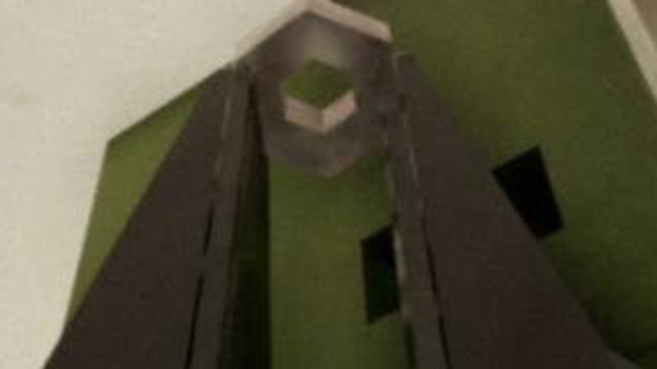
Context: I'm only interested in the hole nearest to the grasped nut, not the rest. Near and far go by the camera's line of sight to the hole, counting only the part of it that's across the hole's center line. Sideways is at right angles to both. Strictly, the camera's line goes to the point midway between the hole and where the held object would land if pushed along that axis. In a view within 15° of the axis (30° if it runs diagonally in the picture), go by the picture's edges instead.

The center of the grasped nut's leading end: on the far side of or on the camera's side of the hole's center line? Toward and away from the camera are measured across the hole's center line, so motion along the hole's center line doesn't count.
Far side

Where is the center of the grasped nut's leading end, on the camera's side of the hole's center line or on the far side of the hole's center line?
Far side

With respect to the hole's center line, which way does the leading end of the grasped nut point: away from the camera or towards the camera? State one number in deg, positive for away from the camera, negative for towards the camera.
-13

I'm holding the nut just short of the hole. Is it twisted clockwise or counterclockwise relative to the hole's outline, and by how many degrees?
Counterclockwise, 10 degrees.

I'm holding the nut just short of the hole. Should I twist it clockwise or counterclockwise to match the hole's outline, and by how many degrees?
Clockwise, 10 degrees.

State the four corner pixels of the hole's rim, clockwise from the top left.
[360, 240], [538, 145], [563, 227], [367, 325]

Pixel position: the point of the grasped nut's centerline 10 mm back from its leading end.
[276, 35]

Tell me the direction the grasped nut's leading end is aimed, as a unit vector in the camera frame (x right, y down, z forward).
[0.59, 0.75, 0.29]

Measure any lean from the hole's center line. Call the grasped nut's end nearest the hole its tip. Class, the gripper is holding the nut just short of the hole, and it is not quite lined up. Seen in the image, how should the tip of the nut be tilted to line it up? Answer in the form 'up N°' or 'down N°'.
up 6°

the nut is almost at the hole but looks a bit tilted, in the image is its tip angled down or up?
its tip is angled down.

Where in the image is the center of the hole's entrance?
[453, 234]

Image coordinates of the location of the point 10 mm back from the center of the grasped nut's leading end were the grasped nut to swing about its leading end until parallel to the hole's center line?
[274, 53]

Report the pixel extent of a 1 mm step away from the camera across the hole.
9.5

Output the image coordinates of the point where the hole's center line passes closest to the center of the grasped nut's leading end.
[377, 160]

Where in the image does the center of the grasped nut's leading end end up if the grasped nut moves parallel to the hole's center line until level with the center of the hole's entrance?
[438, 213]
